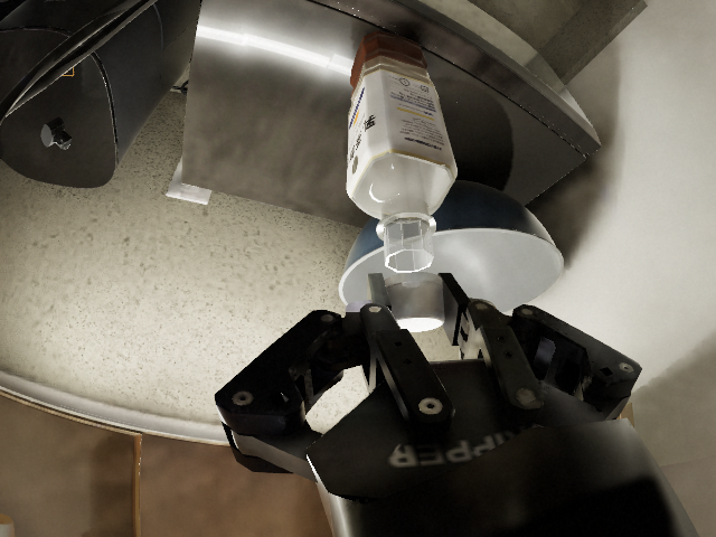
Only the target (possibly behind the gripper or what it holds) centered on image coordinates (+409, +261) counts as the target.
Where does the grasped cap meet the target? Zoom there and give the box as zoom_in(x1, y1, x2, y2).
zoom_in(350, 240, 470, 360)
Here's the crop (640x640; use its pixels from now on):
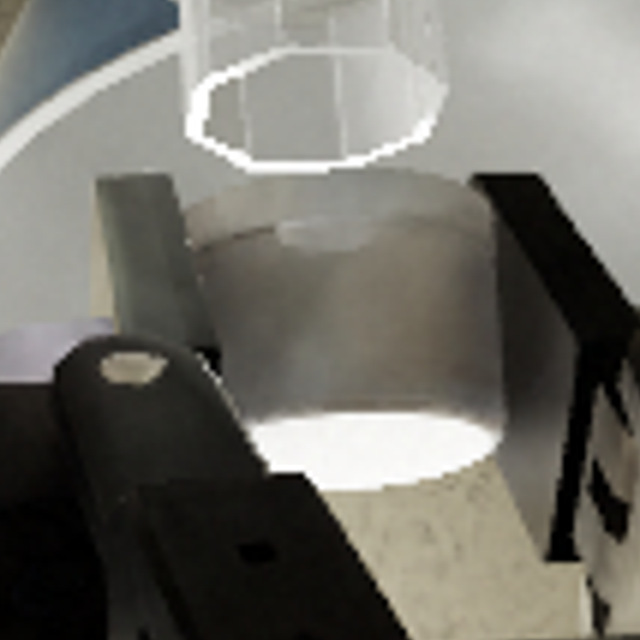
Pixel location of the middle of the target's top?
(315, 112)
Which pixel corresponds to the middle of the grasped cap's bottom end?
(326, 233)
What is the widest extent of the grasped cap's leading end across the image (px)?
335 px
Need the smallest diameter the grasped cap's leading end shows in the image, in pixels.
123 px
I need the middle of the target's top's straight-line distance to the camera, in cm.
17.5 cm
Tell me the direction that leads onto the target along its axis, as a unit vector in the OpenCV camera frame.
[0.00, -0.89, 0.46]
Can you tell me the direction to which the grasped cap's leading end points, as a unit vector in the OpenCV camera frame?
[-0.01, -0.91, 0.42]
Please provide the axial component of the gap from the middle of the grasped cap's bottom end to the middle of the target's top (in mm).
13.0 mm
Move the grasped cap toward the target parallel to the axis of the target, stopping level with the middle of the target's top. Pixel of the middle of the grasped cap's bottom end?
(316, 111)
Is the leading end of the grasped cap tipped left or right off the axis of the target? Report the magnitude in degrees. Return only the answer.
left, 0.3 degrees
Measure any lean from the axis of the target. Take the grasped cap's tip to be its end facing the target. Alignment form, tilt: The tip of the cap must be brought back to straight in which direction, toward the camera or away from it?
The tip must be brought back 2.8° away from the camera.
